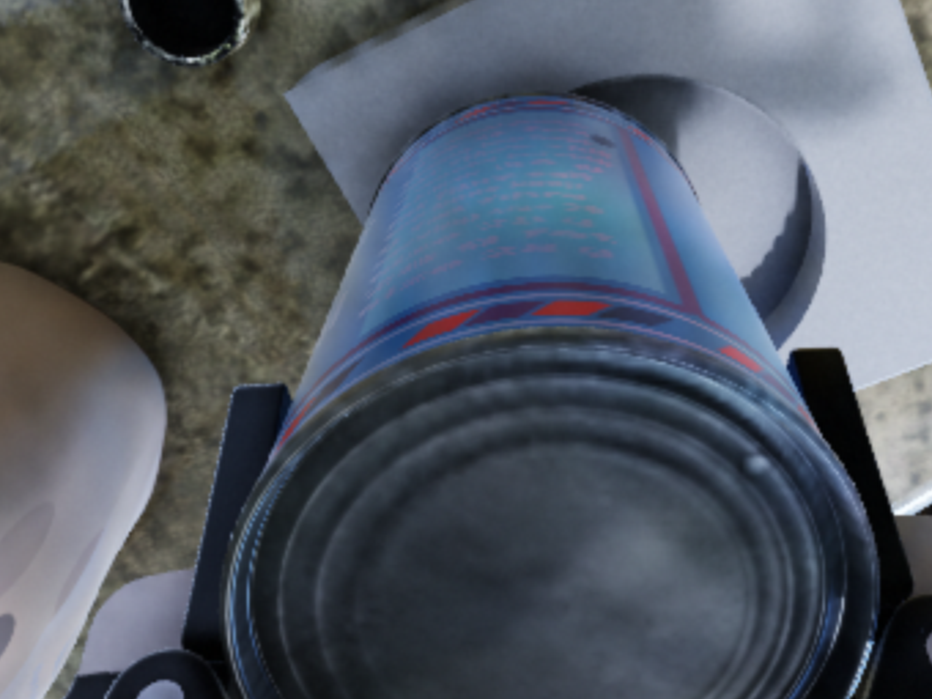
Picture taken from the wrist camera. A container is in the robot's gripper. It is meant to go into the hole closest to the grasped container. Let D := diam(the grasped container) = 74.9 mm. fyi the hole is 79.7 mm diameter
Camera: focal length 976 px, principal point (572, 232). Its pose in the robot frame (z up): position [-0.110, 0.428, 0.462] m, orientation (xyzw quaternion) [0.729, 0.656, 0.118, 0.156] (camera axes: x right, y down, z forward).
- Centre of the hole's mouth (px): (645, 250)
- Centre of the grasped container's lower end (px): (536, 257)
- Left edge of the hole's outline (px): (466, 244)
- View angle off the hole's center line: 24°
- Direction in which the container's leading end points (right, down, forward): [-0.05, -0.36, 0.93]
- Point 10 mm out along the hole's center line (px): (646, 269)
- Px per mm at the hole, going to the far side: 4.1
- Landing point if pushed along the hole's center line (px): (537, 251)
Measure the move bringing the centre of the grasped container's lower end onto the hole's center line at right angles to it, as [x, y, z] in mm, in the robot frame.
[2.3, 23.9, 0.0]
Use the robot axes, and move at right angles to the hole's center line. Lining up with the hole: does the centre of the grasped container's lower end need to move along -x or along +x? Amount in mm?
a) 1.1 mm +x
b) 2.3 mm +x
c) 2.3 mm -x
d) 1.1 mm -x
b
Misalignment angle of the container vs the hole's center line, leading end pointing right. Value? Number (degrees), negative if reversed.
-5
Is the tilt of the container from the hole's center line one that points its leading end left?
Yes
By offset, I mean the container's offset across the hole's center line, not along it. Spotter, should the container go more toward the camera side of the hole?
Yes
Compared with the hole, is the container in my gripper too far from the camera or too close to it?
It's too far from the camera.
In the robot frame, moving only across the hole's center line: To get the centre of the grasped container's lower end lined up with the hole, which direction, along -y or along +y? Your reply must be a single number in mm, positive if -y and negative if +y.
-23.9
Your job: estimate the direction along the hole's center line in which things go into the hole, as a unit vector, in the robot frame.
[0.00, 0.00, -1.00]
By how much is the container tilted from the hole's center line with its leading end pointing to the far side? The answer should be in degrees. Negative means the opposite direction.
2
